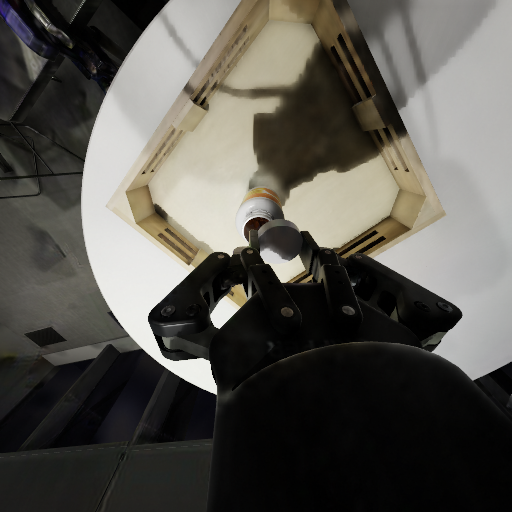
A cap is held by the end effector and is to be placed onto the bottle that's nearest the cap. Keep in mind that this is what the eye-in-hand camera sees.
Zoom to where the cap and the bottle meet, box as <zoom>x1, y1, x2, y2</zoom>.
<zoom>180, 150, 320, 290</zoom>
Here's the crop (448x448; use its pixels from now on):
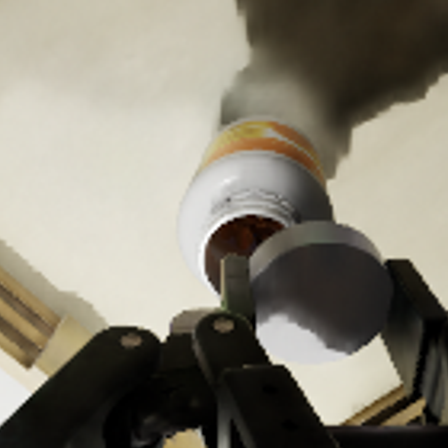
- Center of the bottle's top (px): (252, 262)
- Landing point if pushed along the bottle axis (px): (310, 255)
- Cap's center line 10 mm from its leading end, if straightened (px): (315, 301)
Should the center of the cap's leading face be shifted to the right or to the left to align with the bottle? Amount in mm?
18.1 mm left
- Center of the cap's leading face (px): (313, 285)
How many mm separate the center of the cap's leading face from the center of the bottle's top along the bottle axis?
Unclear at this size: about 14 to 35 mm. A closer look would help.
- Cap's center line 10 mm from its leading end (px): (318, 306)
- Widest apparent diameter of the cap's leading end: 146 px
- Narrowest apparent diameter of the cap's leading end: 119 px
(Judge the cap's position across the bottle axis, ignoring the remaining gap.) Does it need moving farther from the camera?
Yes.
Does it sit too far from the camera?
No.
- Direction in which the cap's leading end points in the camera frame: [-0.04, -0.62, 0.78]
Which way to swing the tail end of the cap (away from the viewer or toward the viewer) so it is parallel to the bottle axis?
Toward
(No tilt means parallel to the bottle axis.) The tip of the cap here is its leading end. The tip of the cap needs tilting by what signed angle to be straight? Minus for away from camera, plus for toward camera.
-9°
